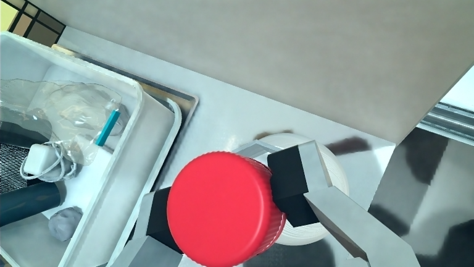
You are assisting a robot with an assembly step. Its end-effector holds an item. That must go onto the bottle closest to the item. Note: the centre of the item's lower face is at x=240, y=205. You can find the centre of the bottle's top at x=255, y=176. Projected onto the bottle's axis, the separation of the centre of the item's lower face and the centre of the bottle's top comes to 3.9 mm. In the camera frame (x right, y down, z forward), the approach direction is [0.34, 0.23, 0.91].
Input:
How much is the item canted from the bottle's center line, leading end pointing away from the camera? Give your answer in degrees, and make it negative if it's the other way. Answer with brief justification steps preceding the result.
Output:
If it were straight, the item would be seen about 19° from end-on
It's seen about 19° from end-on
Its back end leans 19 - 19 = 0°
=> 0

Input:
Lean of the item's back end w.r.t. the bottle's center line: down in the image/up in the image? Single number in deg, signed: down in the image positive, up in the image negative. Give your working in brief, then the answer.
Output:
Leading end at x=240, y=205
20 mm back along its center line: x=215, y=207
If it were straight, that would be at x=215, y=205
The difference has a component of 1.7 px down in the image
At about 3.88 px/mm, that's 1.7 / 3.88 = 0.4 mm
Its back end leans asin(0.4 / 20) = 1° that way, so its leading end points up in the image
=> 1

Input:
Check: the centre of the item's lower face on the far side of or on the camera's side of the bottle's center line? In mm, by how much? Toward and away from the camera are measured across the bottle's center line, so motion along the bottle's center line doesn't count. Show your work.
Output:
Leading end at x=240, y=205, bottle at x=255, y=176
Gap along the axis ≈ 3.9 mm
Pushed straight on, it lands at x=244, y=205
Its miss has a component of 7.5 px away from the camera
Scale that way ≈ 2.75 px/mm
Offset = 7.5 / 2.75 = 2.7 mm
=> far side, 2.7 mm
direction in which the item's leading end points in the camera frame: [0.34, 0.21, 0.91]
